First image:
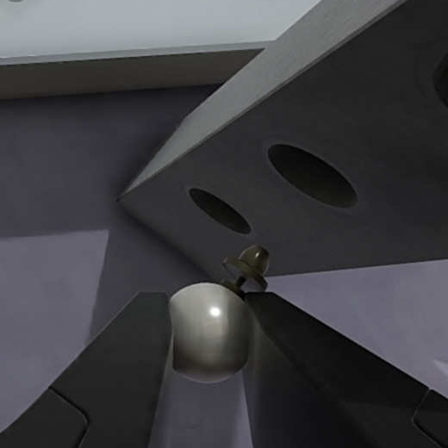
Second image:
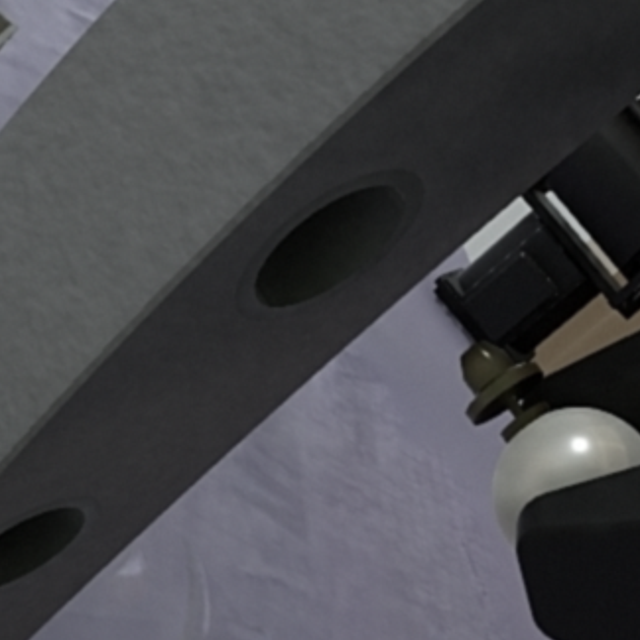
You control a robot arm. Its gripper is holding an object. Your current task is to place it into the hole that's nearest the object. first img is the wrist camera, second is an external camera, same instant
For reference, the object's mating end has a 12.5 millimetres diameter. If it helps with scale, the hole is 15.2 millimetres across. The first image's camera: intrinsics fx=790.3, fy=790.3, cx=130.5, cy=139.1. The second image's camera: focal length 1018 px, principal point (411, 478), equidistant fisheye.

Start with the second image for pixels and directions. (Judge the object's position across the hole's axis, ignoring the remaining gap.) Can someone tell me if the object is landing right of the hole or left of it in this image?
It's landing right of it.
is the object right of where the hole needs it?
yes
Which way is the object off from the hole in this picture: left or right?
right
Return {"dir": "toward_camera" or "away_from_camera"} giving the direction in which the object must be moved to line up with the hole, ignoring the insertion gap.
{"dir": "away_from_camera"}
